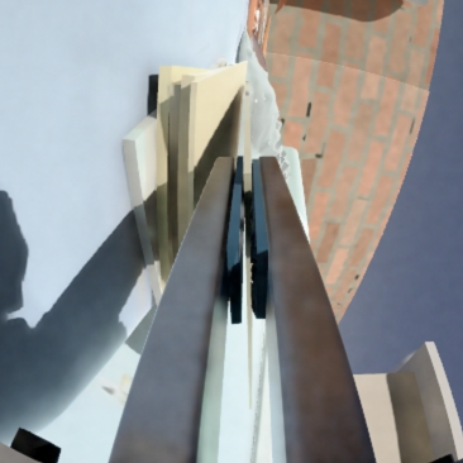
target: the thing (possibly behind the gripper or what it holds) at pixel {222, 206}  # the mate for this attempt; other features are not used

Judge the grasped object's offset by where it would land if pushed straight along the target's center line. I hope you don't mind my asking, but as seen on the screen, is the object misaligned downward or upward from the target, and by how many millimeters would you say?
Downward, 23 mm
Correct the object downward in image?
No
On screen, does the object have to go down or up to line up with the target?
Up
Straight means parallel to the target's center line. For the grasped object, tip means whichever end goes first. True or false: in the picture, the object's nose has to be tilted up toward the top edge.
True
